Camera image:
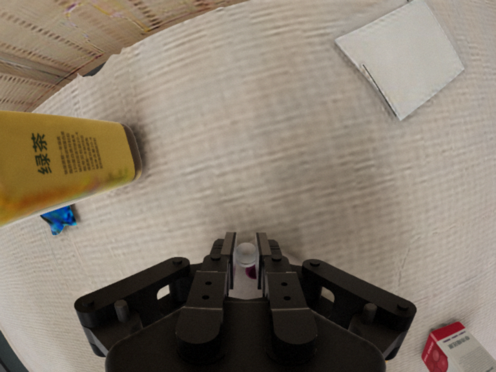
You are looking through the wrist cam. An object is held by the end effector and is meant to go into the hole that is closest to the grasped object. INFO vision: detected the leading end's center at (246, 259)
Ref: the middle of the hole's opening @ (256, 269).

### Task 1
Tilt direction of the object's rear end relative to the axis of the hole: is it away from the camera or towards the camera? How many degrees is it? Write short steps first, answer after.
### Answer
Leading end at (246, 259)
10 mm back along its center line: (246, 249)
If it were straight, that would be at (242, 251)
The difference has a component of 0.9 px away from the camera
At about 1.19 px/mm, that's 0.9 / 1.19 = 0.8 mm
Its rear end leans asin(0.8 / 10) = 5° that way, so its leading end points towards the camera
So: away, 5°
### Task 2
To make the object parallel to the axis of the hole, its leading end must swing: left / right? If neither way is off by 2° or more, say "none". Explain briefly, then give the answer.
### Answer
Leading end at (246, 259)
10 mm back along its center line: (246, 249)
If it were straight, that would be at (242, 251)
The difference has a component of 4.5 px right
At about 1.55 px/mm, that's 4.5 / 1.55 = 2.9 mm
Its rear end leans asin(2.9 / 10) = 17° that way, so its leading end points left
So: right
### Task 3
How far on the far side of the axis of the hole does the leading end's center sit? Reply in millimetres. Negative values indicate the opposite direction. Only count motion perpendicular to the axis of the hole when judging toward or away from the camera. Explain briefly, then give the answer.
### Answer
Leading end at (246, 259), hole at (256, 269)
Gap along the axis ≈ 17.7 mm
Pushed straight in, it lands at (251, 273)
Its miss has a component of 1.5 px towards the camera
Scale that way ≈ 1.12 px/mm
Offset = 1.5 / 1.12 = 1.3 mm
So: -1.3
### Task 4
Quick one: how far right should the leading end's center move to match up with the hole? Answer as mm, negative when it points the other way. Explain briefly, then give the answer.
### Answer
Leading end at (246, 259), hole at (256, 269)
Gap along the axis ≈ 17.7 mm
Pushed straight in, it lands at (251, 273)
Its miss has a component of 5.9 px left
Scale that way ≈ 1.37 px/mm
Offset = 5.9 / 1.37 = 4.3 mm
So: 4.3
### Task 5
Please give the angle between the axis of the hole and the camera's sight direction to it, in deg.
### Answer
34°
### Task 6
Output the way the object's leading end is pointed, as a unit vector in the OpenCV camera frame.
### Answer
[-0.02, 0.88, 0.47]
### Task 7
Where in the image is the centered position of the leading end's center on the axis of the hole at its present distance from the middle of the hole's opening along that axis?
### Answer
(251, 256)
